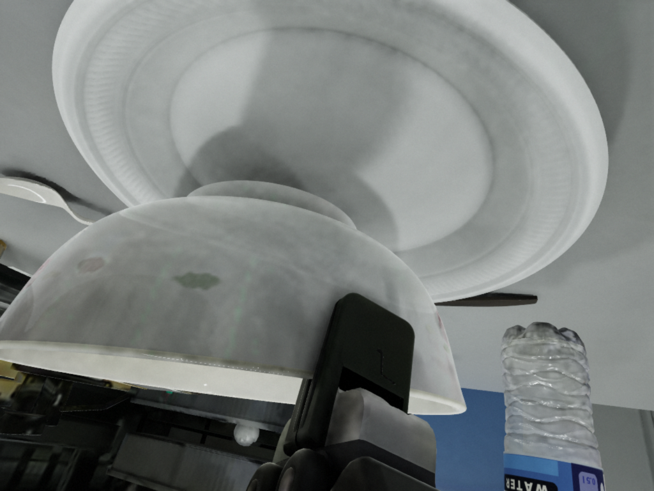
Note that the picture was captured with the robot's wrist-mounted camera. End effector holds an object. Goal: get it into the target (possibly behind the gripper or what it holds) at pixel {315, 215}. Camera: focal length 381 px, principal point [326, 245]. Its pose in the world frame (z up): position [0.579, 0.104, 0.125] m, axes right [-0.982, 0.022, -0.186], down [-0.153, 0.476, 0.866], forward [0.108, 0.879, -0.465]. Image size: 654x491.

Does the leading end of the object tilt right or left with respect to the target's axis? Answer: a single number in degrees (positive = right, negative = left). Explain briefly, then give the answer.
Leading end at [271, 230]
50 mm back along its center line: [252, 329]
If it were straight, that would be at [242, 326]
The difference has a component of 10.5 px right
At about 2.28 px/mm, that's 10.5 / 2.28 = 4.6 mm
Its back end leans asin(4.6 / 50) = 5° that way, so its leading end points left
Answer: -5
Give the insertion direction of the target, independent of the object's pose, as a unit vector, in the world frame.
[0.00, 0.00, -1.00]
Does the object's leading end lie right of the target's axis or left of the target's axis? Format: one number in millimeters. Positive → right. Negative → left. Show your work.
Leading end at [271, 230], target at [315, 215]
Gap along the axis ≈ 5.5 mm
Pushed straight in, it lands at [274, 221]
Its miss has a component of 38.5 px left
Scale that way ≈ 2.04 px/mm
Offset = 38.5 / 2.04 = 18.9 mm
Answer: -18.9
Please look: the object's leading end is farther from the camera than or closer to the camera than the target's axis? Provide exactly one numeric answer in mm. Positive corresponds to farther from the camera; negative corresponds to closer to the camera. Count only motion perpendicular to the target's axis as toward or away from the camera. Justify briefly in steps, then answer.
Leading end at [271, 230], target at [315, 215]
Gap along the axis ≈ 5.5 mm
Pushed straight in, it lands at [274, 221]
Its miss has a component of 16.9 px farther from the camera
Scale that way ≈ 1.03 px/mm
Offset = 16.9 / 1.03 = 16.4 mm
Answer: +16.4
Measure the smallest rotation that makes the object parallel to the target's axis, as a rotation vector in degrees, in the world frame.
[3, 5, 0]
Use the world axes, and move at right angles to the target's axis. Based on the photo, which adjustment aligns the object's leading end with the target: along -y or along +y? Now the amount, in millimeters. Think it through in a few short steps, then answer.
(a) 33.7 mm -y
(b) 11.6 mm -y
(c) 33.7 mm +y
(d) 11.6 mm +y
Move right ≈ 18.8 mm, along [-0.97, 0.23, 0.00]
Move farther from the camera ≈ -16.4 mm, along [0.23, 0.97, 0.00]
y: 18.8 × 0.23 + -16.4 × 0.97 = -11.6 mm
Answer: b
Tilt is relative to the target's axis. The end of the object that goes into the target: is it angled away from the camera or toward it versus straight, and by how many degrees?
Toward the camera, 2°
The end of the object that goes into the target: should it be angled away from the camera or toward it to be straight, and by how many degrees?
Away from the camera, 2°
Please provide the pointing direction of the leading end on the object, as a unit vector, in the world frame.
[0.08, -0.06, -1.00]
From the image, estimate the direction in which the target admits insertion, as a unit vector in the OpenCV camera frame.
[0.19, -0.87, 0.46]
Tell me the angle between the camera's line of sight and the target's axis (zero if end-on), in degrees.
58 deg
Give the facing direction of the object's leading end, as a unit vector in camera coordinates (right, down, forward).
[0.10, -0.90, 0.42]
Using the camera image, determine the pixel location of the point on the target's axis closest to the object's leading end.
[313, 224]
